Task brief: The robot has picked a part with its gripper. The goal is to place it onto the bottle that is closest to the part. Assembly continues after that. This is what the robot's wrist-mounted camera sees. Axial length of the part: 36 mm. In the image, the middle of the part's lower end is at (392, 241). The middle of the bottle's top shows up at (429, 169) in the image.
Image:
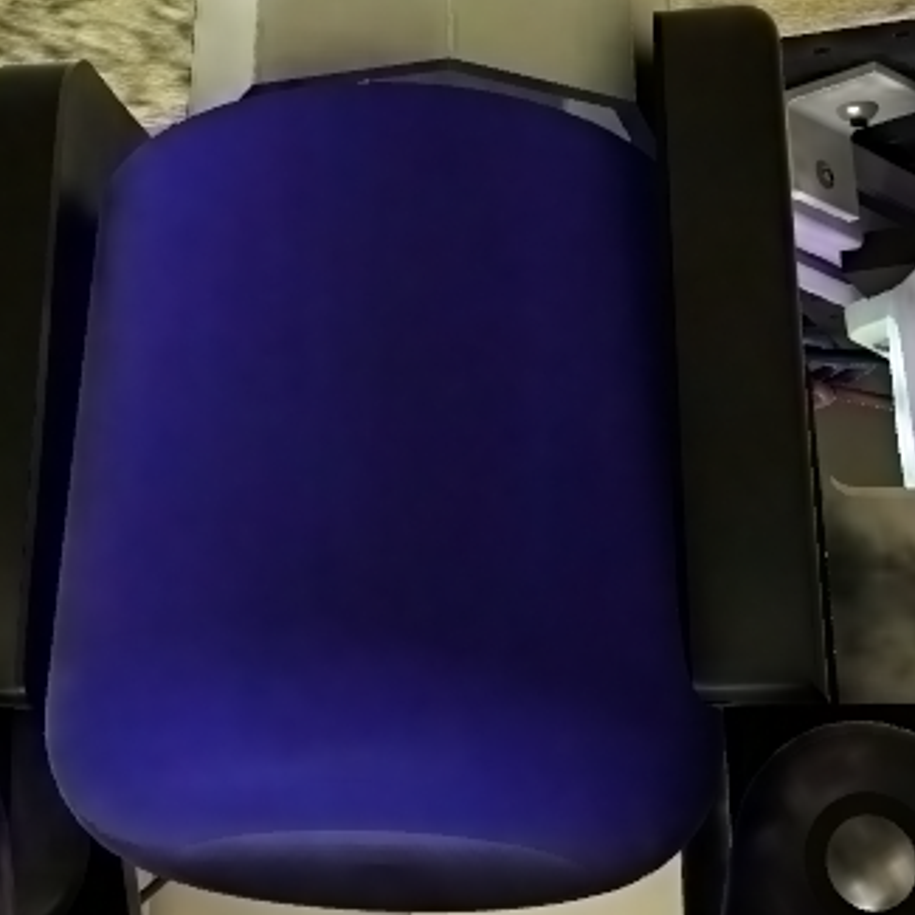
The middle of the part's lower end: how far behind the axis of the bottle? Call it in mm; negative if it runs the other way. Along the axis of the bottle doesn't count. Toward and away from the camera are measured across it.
1.5
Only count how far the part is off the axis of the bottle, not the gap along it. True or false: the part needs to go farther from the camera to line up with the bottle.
False
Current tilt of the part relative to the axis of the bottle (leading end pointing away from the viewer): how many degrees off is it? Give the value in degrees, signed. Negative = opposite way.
7
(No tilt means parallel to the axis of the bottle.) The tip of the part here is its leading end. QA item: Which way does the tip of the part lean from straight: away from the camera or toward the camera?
The tip leans 7° away from the camera.
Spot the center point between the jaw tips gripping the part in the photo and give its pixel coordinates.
(389, 79)
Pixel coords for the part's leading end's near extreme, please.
(393, 81)
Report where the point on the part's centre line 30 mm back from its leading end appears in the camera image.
(381, 748)
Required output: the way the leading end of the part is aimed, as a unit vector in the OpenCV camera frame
[0.04, -0.83, 0.56]
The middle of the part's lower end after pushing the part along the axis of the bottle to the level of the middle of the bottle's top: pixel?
(394, 177)
